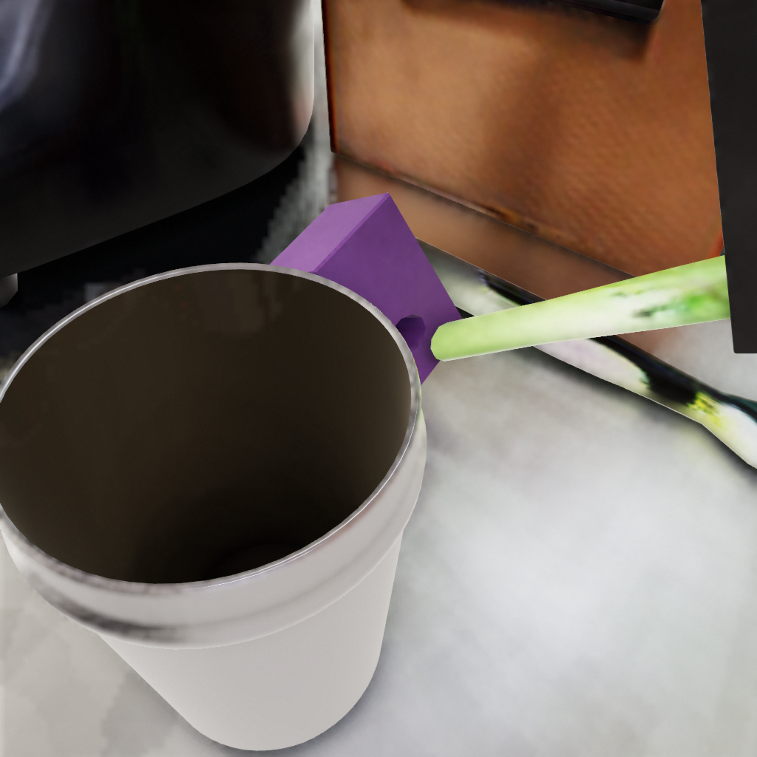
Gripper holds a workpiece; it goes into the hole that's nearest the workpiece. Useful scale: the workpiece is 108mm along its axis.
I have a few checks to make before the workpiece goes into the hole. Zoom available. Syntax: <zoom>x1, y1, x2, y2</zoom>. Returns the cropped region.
<zoom>310, 170, 610, 470</zoom>
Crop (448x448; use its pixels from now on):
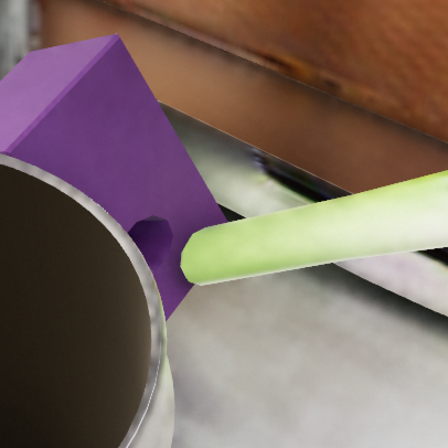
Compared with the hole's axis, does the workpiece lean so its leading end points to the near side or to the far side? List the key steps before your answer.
If it were straight, the workpiece would be seen about 46° from end-on
It's seen about 53° from end-on
Its rear end leans 53 - 46 = 7° to the far side, so its leading end points to the near side
Answer: near side
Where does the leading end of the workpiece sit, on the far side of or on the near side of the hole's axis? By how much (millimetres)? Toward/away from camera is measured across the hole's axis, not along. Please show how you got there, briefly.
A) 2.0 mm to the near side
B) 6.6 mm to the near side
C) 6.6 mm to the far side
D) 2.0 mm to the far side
Leading end at [193, 258], hole at [146, 246]
Gap along the axis ≈ 3.8 mm
Pushed straight in, it lands at [175, 257]
Its miss has a component of 29.9 px to the far side
Scale that way ≈ 4.56 px/mm
Offset = 29.9 / 4.56 = 6.6 mm
Answer: C
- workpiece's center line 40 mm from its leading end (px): [432, 211]
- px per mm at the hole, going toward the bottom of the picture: 6.5
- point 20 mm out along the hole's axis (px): [243, 248]
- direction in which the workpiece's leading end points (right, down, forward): [-0.73, 0.12, 0.68]
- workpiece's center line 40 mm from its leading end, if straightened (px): [418, 264]
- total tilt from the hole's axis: 12°
